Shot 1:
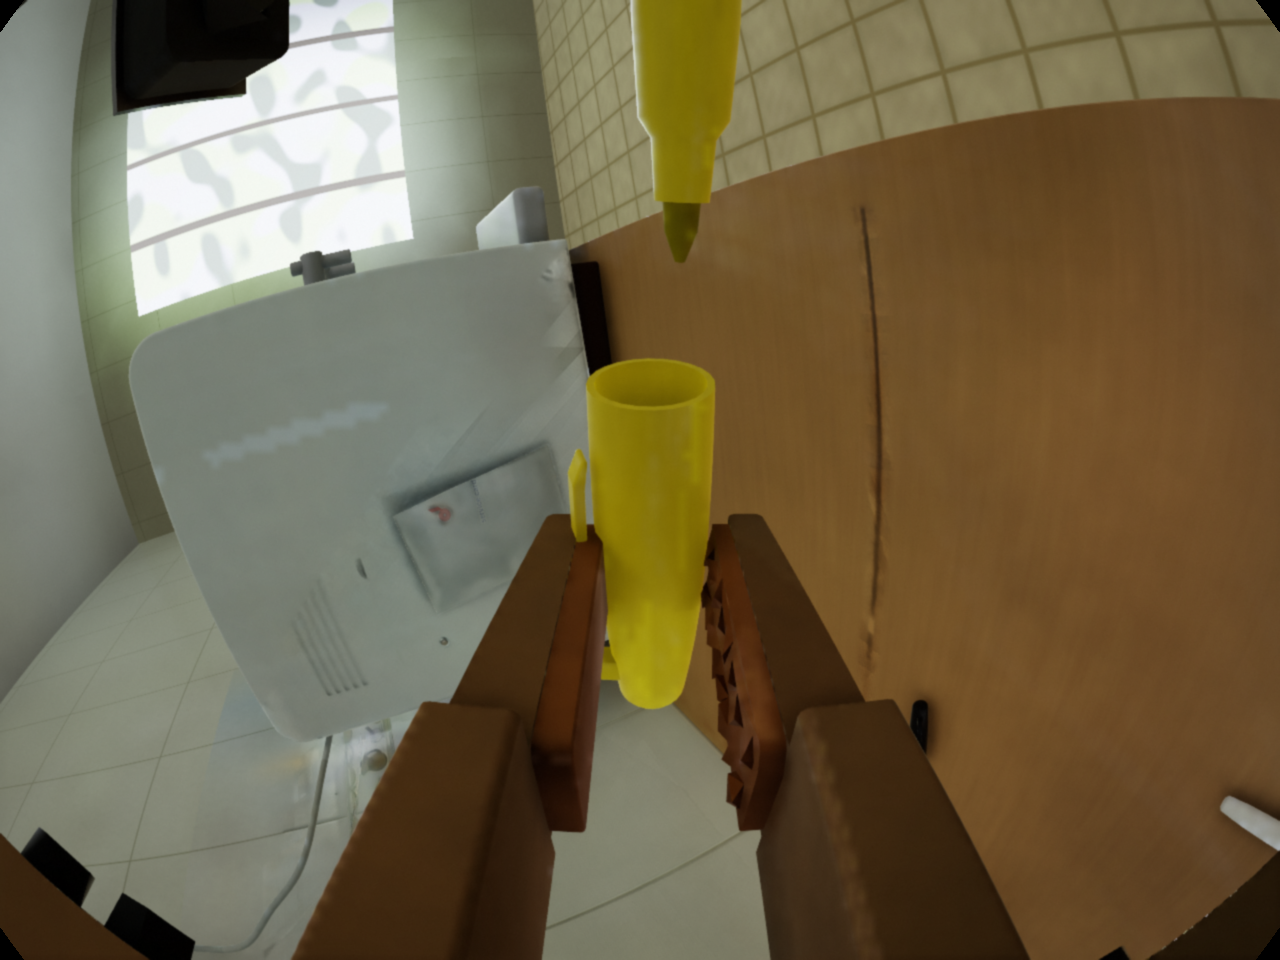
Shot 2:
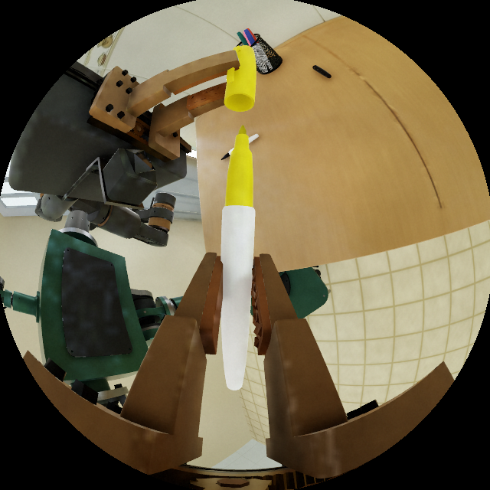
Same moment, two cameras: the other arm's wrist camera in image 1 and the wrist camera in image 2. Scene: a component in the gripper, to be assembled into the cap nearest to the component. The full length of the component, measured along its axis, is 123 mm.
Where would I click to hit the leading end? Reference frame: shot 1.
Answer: (679, 261)
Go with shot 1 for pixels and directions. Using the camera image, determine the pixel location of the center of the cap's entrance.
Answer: (650, 381)
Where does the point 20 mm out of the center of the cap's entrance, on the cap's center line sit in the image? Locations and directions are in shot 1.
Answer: (648, 181)
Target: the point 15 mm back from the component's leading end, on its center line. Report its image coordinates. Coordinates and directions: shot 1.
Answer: (684, 108)
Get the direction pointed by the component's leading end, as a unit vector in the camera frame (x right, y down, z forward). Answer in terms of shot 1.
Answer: [-0.01, 0.83, 0.55]
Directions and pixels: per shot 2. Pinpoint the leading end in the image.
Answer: (242, 125)
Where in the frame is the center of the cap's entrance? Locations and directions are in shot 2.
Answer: (239, 102)
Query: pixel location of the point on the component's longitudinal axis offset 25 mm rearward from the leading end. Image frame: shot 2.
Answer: (240, 179)
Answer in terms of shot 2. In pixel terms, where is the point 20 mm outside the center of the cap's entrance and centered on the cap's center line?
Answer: (235, 137)
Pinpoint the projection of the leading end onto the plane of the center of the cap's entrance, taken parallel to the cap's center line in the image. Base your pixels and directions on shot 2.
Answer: (244, 106)
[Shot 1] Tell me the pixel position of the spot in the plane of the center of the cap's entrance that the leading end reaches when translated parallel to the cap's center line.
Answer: (678, 375)
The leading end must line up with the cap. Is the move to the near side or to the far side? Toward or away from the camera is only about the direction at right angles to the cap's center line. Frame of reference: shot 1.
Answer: near side
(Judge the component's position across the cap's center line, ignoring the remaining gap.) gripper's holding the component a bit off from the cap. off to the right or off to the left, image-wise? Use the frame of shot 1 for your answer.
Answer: to the right
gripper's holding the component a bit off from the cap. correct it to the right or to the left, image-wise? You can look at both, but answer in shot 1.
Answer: to the left
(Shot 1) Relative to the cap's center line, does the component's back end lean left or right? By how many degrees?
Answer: 2° right
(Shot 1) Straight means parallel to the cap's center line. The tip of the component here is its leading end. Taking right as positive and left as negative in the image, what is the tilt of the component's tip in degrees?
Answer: -2°
